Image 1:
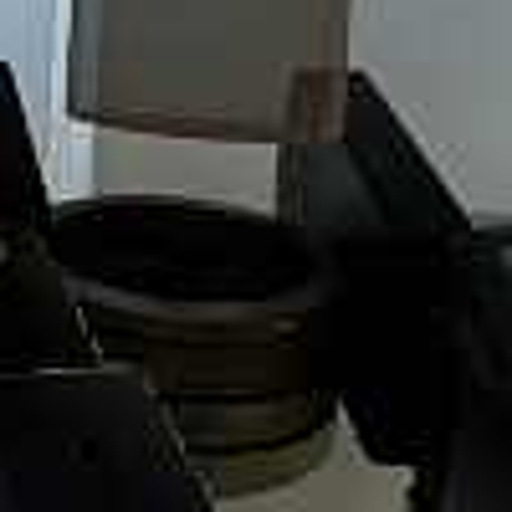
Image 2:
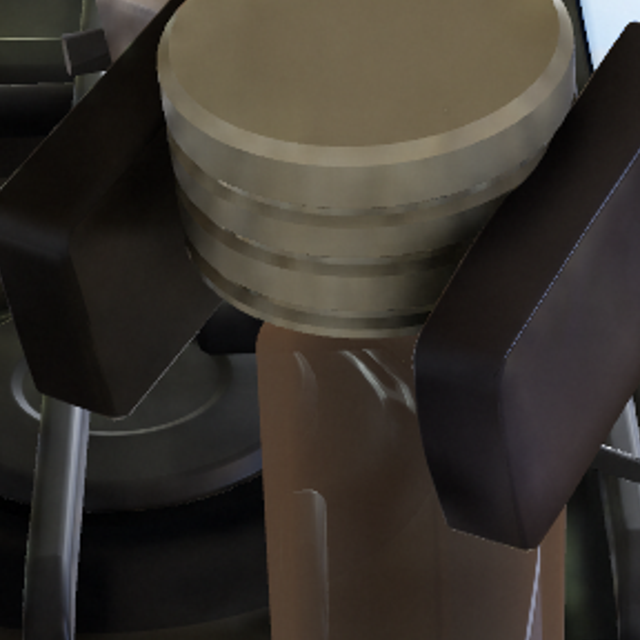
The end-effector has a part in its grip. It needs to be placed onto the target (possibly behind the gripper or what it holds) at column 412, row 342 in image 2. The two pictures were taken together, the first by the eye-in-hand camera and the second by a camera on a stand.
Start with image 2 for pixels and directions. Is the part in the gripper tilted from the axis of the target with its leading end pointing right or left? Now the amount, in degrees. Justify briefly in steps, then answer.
Leading end at x=384, y=215
10 mm back along its center line: x=373, y=109
If it were straight, that would be at x=381, y=99
The difference has a component of 8.2 px left
At about 13.27 px/mm, that's 8.2 / 13.27 = 0.6 mm
Its rear end leans asin(0.6 / 10) = 3° that way, so its leading end points right
Final answer: Right, 3°
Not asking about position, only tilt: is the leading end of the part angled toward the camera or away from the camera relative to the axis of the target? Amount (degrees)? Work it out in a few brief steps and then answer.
If it were straight, the part would be seen about 61° from end-on
It's seen about 53° from end-on
Its rear end leans 61 - 53 = 8° toward the camera, so its leading end points away from the camera
Final answer: Away, 8°
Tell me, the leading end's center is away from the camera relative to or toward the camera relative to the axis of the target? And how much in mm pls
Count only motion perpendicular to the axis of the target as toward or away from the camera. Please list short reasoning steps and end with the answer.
Image 2: leading end at x=384, y=215, target at x=412, y=342
Image 1: leading end at x=177, y=249, target at x=202, y=120
Let g be the gap along the axis, d the offset away from image 2's camera, and s the offset to the right in image 2
s ≈ -2.0 mm
In image 2 it looks 10.0 mm out along the axis: 0.86 g + 0.52 d = 10.0
In image 1 it looks 11.9 mm out along the axis: 0.99 g + 0.12 d + 0.04 s = 11.9
Solving: g = 12.2 mm, d = -1.0 mm
Final answer: Toward, 1.0 mm
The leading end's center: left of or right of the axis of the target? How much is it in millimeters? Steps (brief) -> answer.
Leading end at x=384, y=215, target at x=412, y=342
Gap along the axis ≈ 12.2 mm
Pushed straight on, it lands at x=387, y=349
Its miss has a component of 25.2 px left
Scale that way ≈ 12.55 px/mm
Offset = 25.2 / 12.55 = 2.0 mm
Final answer: Left, 2.0 mm
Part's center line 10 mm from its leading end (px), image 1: x=170, y=351
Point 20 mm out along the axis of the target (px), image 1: x=190, y=339
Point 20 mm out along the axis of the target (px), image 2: x=408, y=120
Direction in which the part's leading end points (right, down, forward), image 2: [-0.01, 0.74, 0.67]
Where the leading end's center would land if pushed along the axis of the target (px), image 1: x=184, y=116
